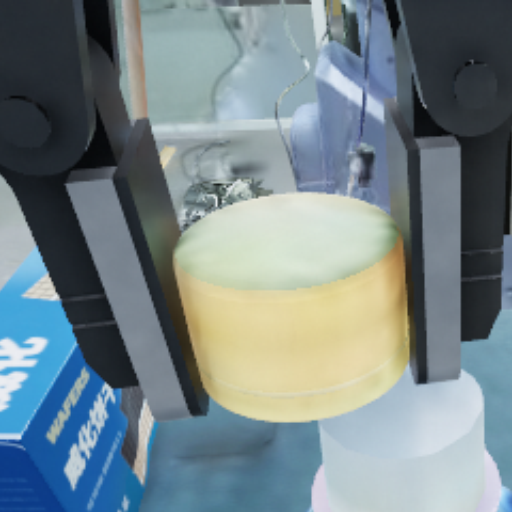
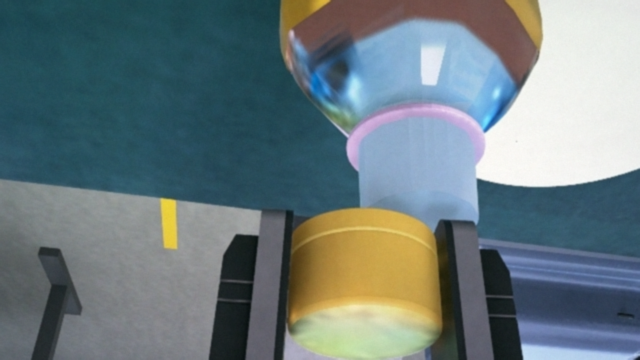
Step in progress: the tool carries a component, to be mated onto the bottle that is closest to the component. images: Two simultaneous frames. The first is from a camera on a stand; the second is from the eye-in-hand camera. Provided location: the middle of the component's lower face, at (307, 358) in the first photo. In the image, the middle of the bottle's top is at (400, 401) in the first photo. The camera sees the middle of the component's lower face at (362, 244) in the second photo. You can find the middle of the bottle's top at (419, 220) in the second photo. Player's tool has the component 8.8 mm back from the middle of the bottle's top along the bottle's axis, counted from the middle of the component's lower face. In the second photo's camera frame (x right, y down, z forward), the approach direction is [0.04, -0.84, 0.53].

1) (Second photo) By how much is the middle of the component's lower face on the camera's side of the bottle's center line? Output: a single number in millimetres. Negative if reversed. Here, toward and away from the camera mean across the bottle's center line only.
5
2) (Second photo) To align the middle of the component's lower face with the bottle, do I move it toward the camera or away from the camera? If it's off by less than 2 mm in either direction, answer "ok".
Away
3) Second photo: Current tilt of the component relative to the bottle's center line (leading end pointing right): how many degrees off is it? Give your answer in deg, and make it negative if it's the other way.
-1
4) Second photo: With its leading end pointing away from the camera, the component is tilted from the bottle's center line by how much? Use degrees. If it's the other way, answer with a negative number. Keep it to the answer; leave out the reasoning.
1
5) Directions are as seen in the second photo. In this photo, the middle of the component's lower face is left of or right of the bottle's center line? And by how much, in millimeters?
13 mm left
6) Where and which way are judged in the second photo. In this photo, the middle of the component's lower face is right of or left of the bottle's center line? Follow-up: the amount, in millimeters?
13 mm left
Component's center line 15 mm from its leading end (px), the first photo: (293, 272)
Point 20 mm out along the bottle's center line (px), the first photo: (390, 296)
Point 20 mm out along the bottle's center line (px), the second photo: (423, 301)
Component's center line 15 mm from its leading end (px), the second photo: (363, 308)
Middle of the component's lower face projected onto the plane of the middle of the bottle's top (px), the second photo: (362, 210)
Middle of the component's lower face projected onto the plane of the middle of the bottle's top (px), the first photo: (315, 401)
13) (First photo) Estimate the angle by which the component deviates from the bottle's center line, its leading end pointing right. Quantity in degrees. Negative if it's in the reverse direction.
-1
